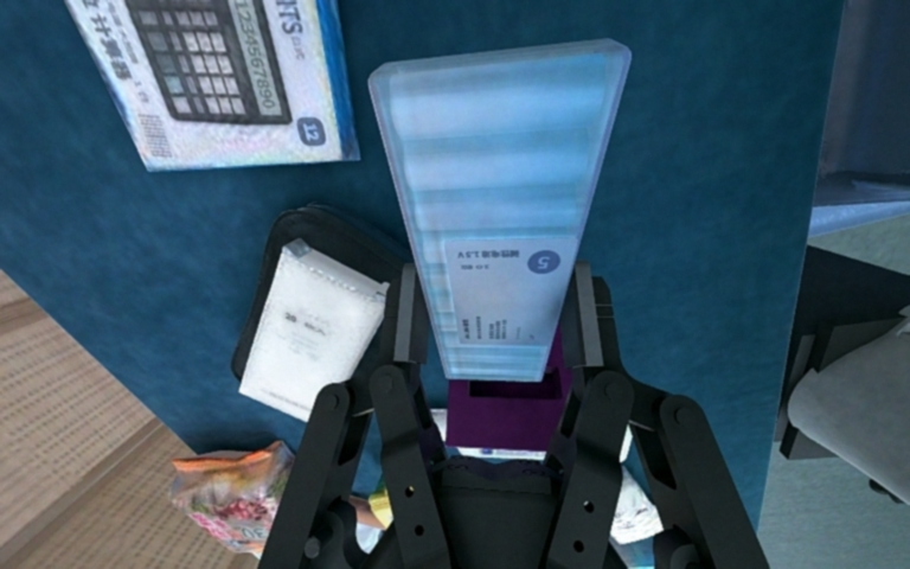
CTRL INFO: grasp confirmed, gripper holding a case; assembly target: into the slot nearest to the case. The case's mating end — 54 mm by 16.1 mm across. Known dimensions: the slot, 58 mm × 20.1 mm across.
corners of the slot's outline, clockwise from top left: [468, 364], [558, 366], [563, 399], [467, 396]
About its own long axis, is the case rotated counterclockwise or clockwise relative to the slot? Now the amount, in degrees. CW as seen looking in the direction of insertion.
1° clockwise
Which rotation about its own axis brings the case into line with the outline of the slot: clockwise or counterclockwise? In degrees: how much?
1° counterclockwise
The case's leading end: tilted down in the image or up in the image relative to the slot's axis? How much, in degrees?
13° down
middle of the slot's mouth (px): [513, 381]
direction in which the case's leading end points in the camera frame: [0.10, 0.68, 0.73]
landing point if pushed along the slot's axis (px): [491, 376]
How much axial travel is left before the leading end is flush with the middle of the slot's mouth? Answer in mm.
Unclear when looking along the axis: probably 4 to 25 mm. A look from the side would help.
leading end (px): [492, 368]
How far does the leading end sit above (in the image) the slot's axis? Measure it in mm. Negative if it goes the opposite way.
3.4
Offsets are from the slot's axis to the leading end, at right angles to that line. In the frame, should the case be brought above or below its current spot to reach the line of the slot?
Below
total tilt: 13°
